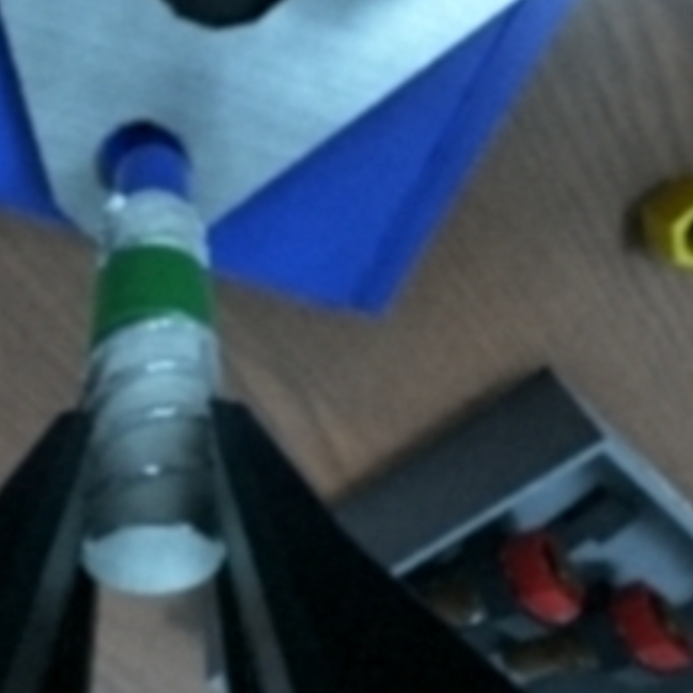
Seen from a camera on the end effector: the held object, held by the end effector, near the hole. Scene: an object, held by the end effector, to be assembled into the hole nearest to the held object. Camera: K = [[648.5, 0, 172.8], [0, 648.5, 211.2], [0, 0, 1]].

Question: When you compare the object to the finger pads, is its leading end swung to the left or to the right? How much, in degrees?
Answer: 0 deg

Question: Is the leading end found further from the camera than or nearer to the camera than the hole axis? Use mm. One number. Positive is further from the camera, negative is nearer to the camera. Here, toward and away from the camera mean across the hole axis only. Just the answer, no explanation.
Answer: -3.5

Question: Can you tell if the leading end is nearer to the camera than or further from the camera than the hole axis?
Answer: Nearer

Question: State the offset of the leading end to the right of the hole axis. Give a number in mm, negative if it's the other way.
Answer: 2.4

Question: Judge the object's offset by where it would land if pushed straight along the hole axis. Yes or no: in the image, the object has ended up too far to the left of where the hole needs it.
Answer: No

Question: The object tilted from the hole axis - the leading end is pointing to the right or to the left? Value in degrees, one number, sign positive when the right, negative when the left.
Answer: -1

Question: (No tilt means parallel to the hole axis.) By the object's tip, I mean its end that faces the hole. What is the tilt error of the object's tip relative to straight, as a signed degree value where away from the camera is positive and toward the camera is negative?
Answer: -9°

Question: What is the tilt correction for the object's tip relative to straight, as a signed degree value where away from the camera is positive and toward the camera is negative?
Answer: +9°

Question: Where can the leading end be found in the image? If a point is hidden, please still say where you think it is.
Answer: (153, 169)

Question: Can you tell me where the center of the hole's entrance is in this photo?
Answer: (142, 165)

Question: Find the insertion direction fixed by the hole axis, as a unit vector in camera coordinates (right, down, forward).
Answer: [-0.02, -0.44, 0.90]

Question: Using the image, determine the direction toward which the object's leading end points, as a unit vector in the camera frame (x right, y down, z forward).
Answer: [-0.02, -0.58, 0.81]

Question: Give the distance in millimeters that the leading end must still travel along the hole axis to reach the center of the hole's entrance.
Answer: 10.0 mm

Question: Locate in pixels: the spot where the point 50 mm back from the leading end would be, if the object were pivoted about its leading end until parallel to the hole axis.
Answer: (149, 294)

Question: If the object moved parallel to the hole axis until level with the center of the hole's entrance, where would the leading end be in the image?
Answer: (153, 152)
